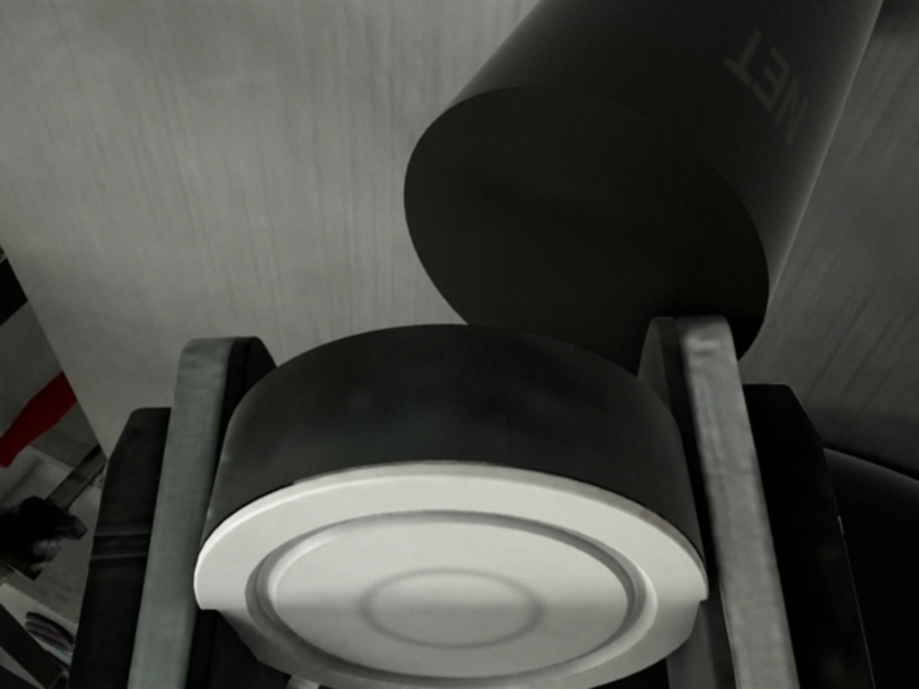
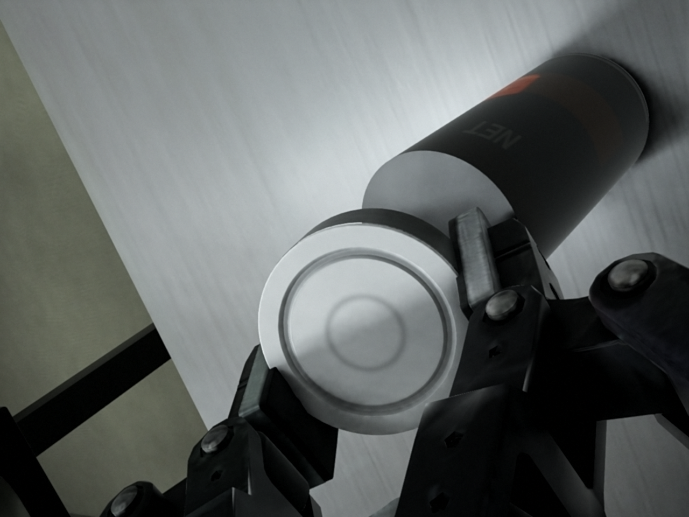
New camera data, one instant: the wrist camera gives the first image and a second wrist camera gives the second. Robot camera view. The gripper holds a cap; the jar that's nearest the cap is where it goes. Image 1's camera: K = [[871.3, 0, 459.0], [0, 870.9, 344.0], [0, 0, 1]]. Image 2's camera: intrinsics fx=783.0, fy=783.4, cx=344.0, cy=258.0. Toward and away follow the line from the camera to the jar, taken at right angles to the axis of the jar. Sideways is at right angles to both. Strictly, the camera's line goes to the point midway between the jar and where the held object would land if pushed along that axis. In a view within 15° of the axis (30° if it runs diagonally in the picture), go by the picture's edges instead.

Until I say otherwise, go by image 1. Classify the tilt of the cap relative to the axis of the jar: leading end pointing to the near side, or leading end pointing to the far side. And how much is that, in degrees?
Far side, 9°

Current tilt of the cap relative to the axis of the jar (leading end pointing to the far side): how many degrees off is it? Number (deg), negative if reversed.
9

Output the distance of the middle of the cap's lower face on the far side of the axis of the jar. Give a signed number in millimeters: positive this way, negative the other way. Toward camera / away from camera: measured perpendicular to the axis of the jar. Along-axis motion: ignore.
3

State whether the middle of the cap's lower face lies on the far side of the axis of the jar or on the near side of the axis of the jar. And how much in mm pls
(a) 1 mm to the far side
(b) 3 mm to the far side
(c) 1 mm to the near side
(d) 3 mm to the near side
b

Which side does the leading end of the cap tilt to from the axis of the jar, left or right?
Left

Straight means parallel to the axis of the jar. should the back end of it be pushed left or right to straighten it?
left
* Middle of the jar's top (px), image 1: [570, 262]
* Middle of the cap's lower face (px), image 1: [454, 477]
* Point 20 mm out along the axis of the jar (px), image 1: [490, 399]
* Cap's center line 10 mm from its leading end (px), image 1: [451, 580]
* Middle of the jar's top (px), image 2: [437, 239]
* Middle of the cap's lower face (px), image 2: [377, 310]
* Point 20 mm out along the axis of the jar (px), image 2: [390, 279]
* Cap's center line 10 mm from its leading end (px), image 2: [368, 328]
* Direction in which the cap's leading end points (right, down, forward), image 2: [0.22, -0.27, 0.94]
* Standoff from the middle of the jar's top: 27 mm
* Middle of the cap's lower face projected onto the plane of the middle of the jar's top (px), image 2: [443, 252]
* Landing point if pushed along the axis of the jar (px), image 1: [566, 282]

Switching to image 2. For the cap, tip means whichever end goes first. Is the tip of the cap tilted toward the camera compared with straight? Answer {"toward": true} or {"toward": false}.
{"toward": false}
